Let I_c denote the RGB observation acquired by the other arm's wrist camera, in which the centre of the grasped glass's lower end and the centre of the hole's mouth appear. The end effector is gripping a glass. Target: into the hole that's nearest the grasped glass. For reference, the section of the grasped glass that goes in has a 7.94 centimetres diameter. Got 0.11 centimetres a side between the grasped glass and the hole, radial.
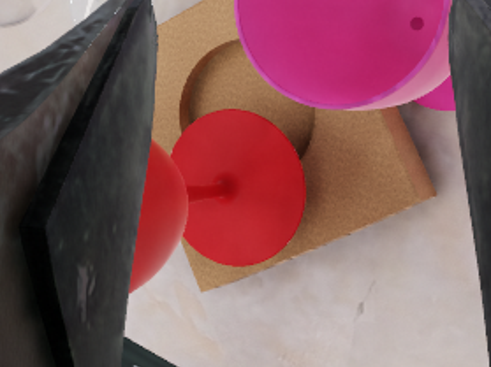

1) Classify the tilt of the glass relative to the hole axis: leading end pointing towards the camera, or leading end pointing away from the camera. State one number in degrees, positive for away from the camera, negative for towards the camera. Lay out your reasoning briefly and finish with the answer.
If it were straight, the glass would be seen about 28° from end-on
It's seen about 31° from end-on
Its back end leans 31 - 28 = 3° away from the camera, so its leading end points towards the camera
=> -3
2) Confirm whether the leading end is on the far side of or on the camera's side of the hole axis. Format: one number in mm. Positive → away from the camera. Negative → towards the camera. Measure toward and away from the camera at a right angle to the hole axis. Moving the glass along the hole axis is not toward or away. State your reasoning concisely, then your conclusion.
Leading end at (233, 188), hole at (244, 113)
Gap along the axis ≈ 32.5 mm
Pushed straight in, it lands at (262, 184)
Its miss has a component of 15.4 px towards the camera
Scale that way ≈ 1.69 px/mm
Offset = 15.4 / 1.69 = 9.1 mm
=> -9.1
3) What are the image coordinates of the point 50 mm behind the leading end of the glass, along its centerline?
(176, 195)
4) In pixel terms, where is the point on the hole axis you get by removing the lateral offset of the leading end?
(214, 112)
